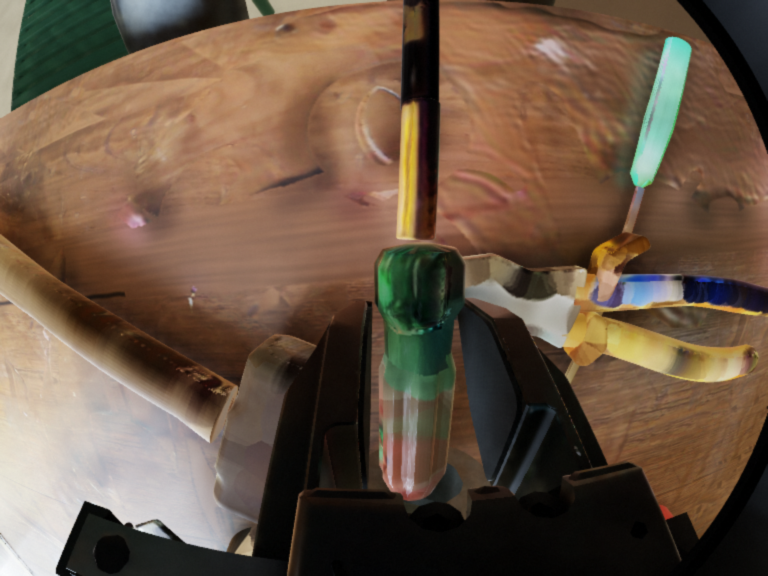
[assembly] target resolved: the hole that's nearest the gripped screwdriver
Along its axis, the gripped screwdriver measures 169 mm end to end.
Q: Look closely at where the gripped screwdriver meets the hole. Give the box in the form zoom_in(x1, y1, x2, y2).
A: zoom_in(320, 256, 640, 576)
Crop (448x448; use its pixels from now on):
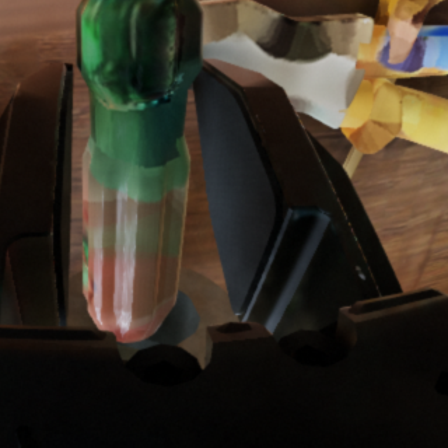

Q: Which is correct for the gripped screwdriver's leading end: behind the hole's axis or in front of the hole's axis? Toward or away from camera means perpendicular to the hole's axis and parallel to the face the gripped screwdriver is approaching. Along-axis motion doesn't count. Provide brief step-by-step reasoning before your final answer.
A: Leading end at (128, 323), hole at (147, 314)
Gap along the axis ≈ 0.6 mm
Pushed straight in, it lands at (127, 325)
Its miss has a component of 13.6 px toward the viewer
Scale that way ≈ 2.54 px/mm
Offset = 13.6 / 2.54 = 5.4 mm
So: in front

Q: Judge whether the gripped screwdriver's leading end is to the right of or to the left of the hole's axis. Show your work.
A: Leading end at (128, 323), hole at (147, 314)
Gap along the axis ≈ 0.6 mm
Pushed straight in, it lands at (127, 325)
Its miss has a component of 17.5 px to the left
Scale that way ≈ 3.92 px/mm
Offset = 17.5 / 3.92 = 4.5 mm
So: left

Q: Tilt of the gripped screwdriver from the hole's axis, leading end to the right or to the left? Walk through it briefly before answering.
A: Leading end at (128, 323)
50 mm back along its center line: (138, 145)
If it were straight, that would be at (151, 145)
The difference has a component of 13.1 px to the left
At about 4.81 px/mm, that's 13.1 / 4.81 = 2.7 mm
Its tail end leans asin(2.7 / 50) = 3° that way, so its leading end points to the right
So: right

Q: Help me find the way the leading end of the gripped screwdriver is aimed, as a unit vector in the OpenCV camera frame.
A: [-0.01, 0.97, 0.23]
